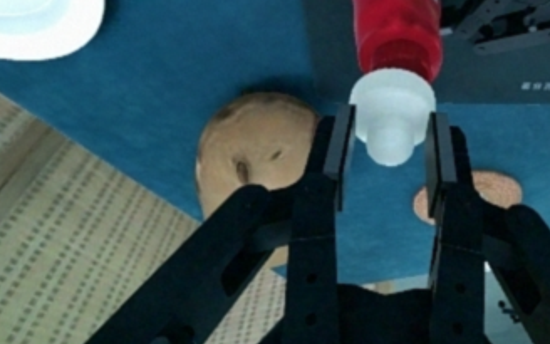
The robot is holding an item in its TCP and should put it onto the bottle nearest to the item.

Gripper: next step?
Tilt the item's tail end 3 degrees right and 4 degrees farther from the camera, pivoting on its leading end. Move the item 5 mm right and 3 mm closer to the camera. Then push it straight on.
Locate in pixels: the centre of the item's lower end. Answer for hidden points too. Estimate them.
(392, 101)
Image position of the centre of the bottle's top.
(401, 79)
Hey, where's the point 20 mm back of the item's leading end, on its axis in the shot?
(390, 133)
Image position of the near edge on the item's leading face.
(391, 67)
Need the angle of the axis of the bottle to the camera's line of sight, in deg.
43
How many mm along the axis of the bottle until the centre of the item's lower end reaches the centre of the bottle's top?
12 mm
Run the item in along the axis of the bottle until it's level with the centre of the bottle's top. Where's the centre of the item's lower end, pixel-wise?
(392, 83)
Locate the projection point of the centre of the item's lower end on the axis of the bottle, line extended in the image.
(402, 96)
